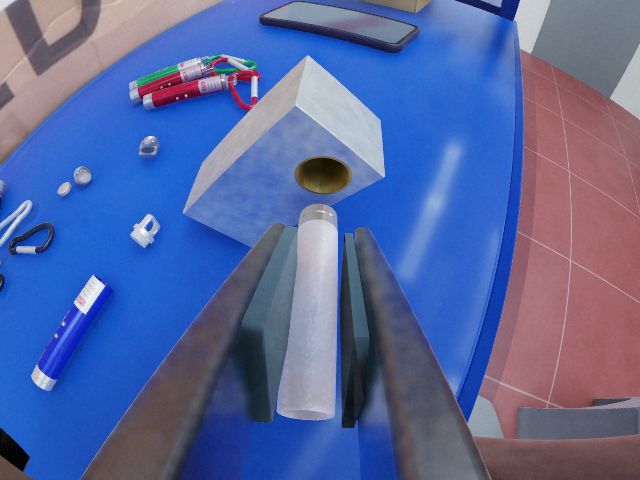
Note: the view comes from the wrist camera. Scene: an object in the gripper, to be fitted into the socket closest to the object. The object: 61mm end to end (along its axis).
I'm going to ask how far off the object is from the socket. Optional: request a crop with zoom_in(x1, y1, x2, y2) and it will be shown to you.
zoom_in(160, 40, 470, 350)
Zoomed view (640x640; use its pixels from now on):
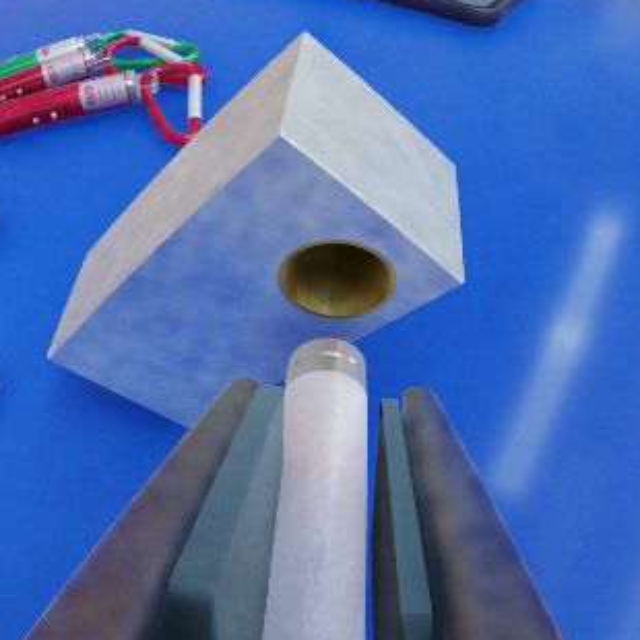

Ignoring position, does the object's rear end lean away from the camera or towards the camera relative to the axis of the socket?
Towards

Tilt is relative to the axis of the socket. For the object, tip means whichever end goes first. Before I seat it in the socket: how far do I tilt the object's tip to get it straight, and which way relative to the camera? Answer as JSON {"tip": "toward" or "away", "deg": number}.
{"tip": "toward", "deg": 12}

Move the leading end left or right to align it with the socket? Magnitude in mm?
0.2 mm right

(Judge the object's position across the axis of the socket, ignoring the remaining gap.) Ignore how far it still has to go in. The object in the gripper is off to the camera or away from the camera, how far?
Away from the camera, 10.3 mm.

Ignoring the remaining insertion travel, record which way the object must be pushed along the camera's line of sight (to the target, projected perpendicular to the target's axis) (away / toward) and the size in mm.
Toward, 10.3 mm

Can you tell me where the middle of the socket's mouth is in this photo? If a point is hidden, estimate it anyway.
(336, 281)

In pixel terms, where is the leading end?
(327, 361)

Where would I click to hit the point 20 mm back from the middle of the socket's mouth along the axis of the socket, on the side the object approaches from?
(325, 393)

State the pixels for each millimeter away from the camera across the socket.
4.5

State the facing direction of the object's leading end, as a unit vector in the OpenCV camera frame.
[0.07, -0.73, 0.68]

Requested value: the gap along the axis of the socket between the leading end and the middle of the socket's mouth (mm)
7.5

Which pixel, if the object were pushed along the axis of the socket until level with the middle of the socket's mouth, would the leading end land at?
(331, 323)

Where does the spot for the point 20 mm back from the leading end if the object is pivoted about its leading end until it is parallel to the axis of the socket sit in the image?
(316, 477)
